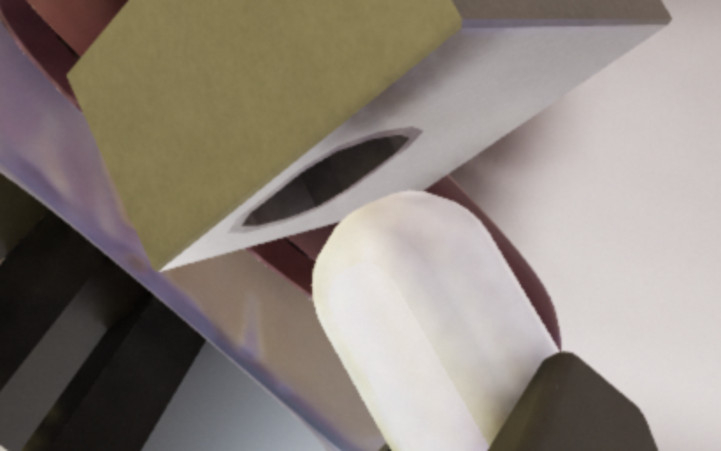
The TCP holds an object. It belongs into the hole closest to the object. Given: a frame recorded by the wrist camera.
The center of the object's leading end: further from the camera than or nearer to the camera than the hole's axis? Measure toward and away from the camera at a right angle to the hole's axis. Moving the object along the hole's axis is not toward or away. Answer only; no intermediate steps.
Nearer

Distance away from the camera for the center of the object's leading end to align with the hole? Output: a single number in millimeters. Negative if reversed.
12

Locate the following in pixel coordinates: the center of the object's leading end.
[364, 208]

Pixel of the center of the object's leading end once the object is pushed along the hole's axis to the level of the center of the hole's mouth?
[336, 153]

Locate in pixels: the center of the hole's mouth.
[325, 182]

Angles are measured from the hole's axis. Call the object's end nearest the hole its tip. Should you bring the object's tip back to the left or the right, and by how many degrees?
The right, 3°

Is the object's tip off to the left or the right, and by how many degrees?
The left, 3°

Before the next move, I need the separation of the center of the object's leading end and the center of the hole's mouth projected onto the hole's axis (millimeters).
8 mm

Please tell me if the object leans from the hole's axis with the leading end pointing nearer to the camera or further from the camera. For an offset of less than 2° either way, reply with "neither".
Nearer

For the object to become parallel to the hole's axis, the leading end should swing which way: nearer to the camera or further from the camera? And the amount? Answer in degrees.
Further, 3°

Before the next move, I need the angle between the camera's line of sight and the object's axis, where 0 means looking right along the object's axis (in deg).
83°
